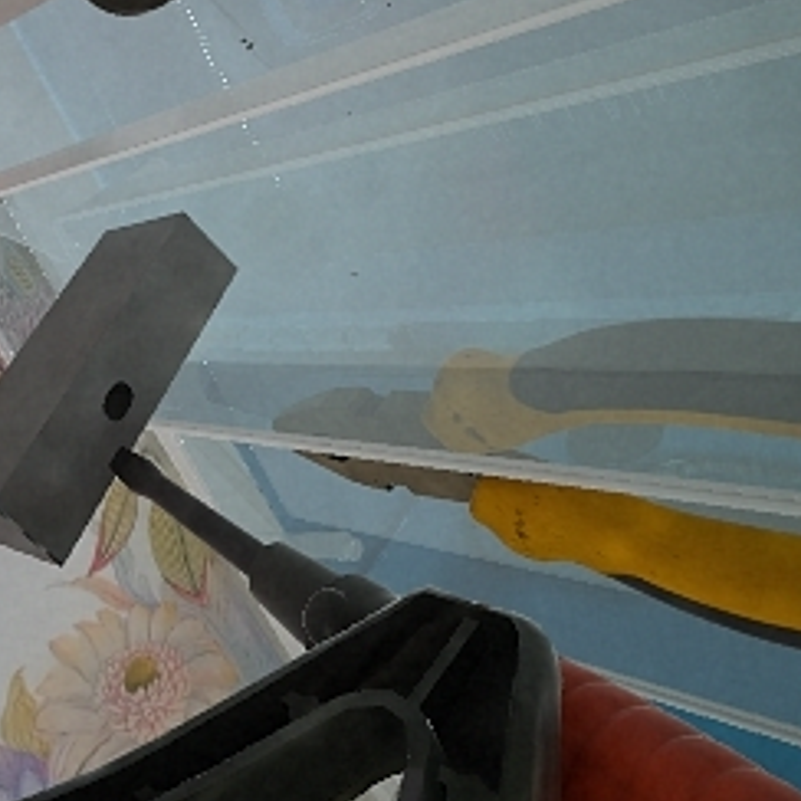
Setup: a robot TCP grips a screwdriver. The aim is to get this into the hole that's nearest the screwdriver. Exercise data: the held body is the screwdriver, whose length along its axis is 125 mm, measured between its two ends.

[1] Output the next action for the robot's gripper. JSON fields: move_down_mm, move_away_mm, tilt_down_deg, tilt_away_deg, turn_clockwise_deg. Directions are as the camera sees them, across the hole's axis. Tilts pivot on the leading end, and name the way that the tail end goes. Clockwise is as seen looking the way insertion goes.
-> {"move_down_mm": -9.3, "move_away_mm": 0.8, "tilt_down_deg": -12, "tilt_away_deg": 6, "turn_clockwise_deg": 0}

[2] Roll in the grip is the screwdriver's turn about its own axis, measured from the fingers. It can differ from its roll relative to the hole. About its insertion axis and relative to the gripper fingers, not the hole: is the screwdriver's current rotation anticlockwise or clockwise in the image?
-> anticlockwise

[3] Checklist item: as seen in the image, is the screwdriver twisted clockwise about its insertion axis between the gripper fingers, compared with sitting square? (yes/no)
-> No

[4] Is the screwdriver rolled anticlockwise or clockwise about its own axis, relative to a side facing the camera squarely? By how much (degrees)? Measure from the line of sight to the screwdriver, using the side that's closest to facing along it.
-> Hard to tell from this view: probably between 14° clockwise and 15° anticlockwise. A closer look or another angle would help.

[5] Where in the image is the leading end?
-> (115, 456)

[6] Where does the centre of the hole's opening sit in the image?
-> (118, 401)

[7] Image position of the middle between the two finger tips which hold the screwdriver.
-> (532, 714)

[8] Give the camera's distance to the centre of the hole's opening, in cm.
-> 16.7 cm

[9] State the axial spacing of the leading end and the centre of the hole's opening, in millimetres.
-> 2.1 mm

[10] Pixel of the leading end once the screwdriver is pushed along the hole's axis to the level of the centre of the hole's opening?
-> (109, 455)
